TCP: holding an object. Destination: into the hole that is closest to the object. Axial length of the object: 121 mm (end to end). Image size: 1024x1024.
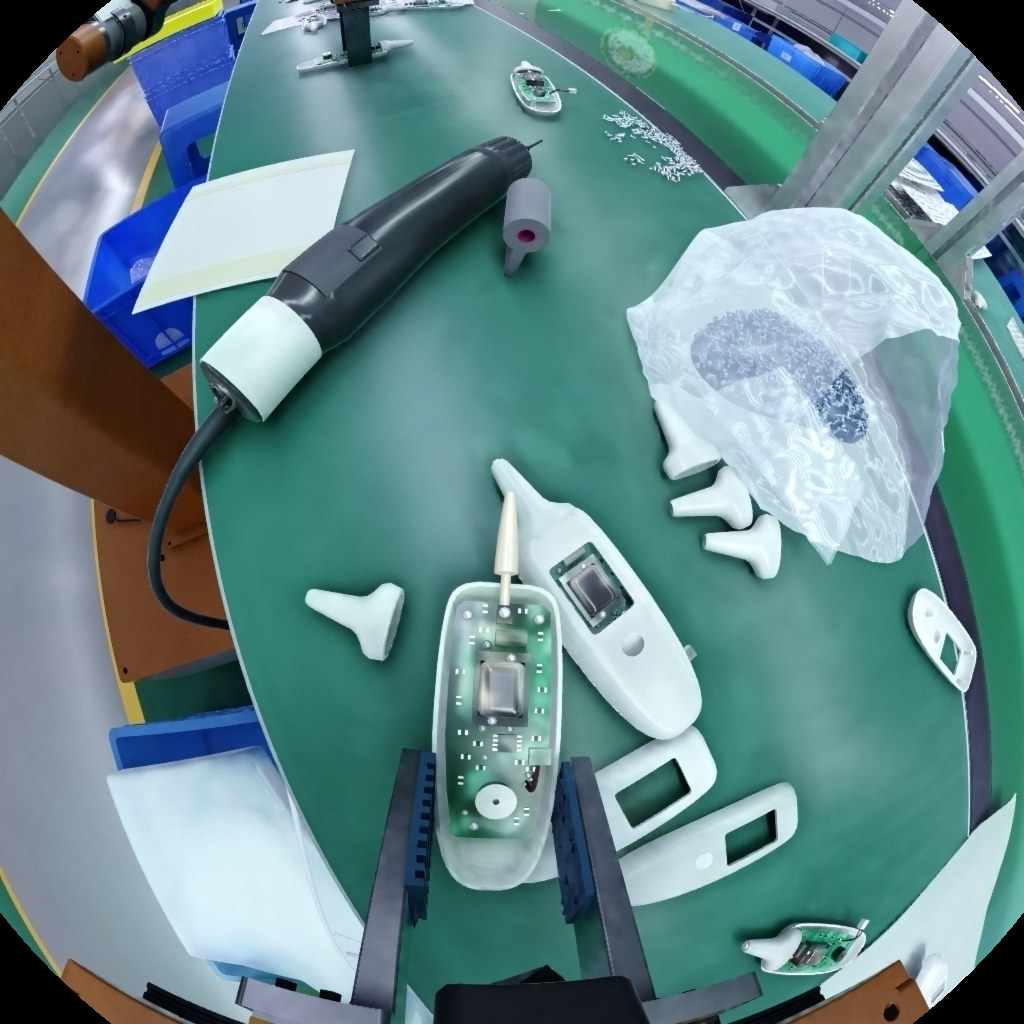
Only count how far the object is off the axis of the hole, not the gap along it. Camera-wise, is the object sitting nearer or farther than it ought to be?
nearer
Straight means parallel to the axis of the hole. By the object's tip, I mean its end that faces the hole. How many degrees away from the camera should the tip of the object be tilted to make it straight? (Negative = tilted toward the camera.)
-5°
